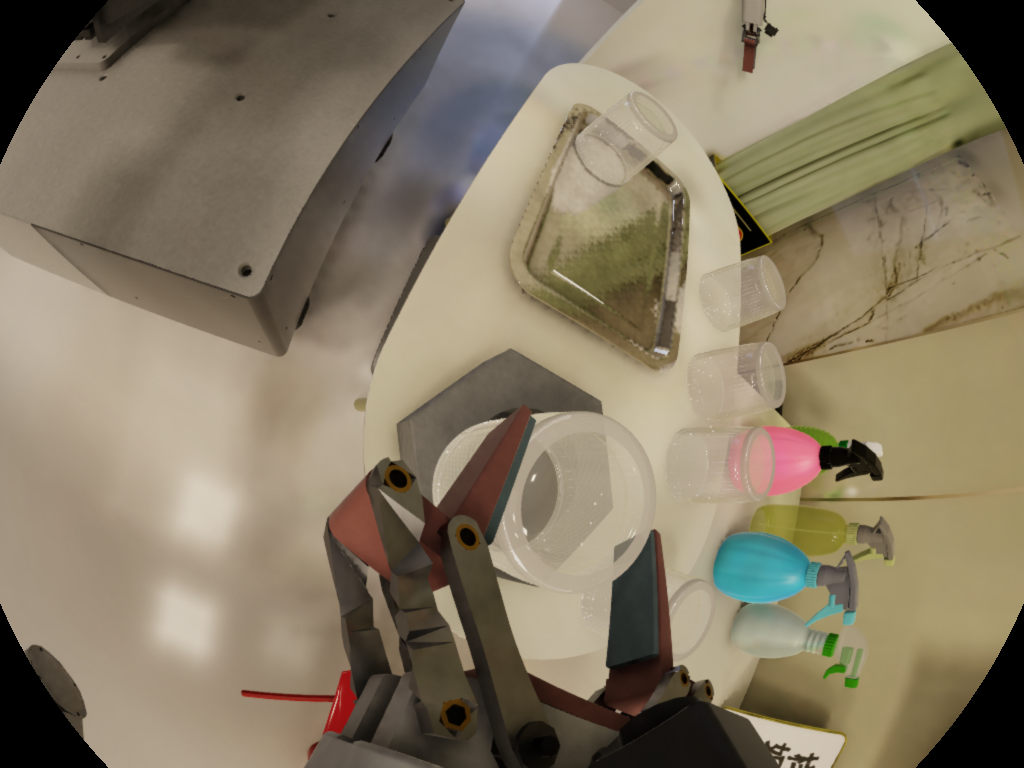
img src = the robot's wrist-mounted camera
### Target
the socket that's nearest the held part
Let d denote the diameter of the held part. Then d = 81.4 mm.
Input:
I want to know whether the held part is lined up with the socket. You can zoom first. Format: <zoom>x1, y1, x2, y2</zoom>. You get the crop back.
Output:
<zoom>390, 310, 720, 640</zoom>
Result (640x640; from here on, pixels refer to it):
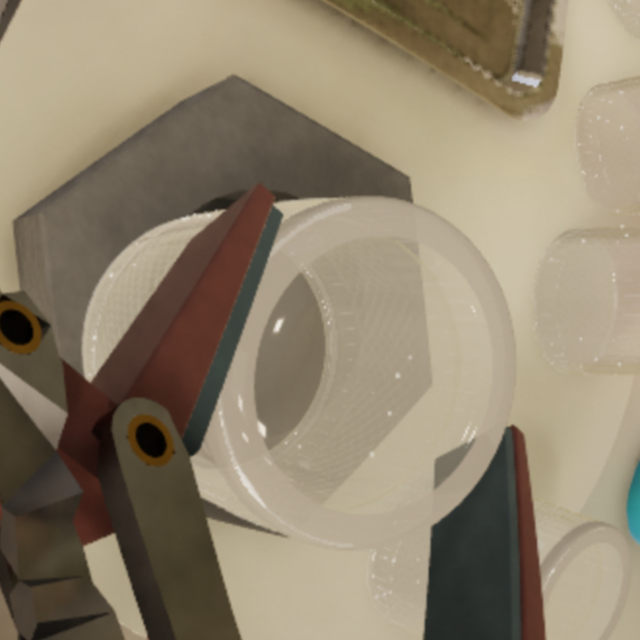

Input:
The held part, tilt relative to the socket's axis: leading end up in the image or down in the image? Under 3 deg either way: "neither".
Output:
neither

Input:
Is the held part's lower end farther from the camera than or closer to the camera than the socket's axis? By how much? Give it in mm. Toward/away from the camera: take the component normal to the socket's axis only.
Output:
closer, 20 mm

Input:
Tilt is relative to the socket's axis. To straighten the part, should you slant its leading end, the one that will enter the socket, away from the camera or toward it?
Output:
toward

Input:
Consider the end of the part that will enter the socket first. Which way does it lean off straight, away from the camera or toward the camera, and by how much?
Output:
Away from the camera, 6°

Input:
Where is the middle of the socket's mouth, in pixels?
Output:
[263, 315]

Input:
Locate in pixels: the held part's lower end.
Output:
[215, 349]

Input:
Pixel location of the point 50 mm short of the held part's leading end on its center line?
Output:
[287, 362]

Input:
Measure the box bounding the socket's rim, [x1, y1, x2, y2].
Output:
[144, 190, 365, 438]

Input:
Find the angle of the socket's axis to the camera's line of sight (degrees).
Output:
29 deg

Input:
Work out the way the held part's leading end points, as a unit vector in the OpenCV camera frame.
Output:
[-0.37, 0.19, 0.91]

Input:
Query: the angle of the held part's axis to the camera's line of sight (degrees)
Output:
20 deg

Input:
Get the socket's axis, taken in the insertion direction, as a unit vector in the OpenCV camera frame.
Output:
[-0.45, 0.15, 0.88]

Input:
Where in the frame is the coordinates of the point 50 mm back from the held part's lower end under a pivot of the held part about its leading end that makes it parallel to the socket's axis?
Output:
[304, 368]

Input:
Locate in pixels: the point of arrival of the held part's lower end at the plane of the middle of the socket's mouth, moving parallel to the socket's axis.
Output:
[200, 346]

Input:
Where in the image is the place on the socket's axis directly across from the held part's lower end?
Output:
[280, 316]

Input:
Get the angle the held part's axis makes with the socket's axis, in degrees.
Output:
6 deg
